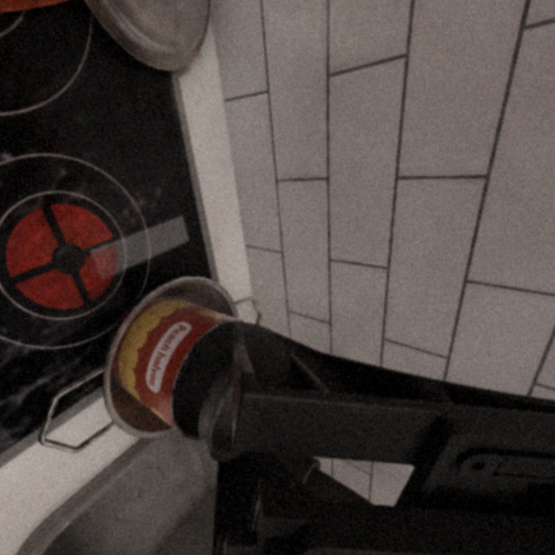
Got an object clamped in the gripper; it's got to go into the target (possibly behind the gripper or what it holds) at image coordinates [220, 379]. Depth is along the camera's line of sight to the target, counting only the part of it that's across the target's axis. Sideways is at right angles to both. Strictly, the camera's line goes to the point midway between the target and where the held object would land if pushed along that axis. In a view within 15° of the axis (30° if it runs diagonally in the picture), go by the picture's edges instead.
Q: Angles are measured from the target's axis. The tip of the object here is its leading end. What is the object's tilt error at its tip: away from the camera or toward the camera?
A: The tip is off by 7° toward the camera.

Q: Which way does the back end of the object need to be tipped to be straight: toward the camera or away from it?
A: The back end needs to be tipped toward the camera.

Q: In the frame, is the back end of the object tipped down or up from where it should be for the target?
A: down

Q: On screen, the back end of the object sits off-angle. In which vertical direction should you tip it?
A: Up

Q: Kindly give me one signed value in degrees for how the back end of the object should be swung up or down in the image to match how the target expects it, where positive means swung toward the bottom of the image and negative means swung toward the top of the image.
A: -5°

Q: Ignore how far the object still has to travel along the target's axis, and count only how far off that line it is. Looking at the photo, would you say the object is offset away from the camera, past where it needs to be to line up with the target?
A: Yes
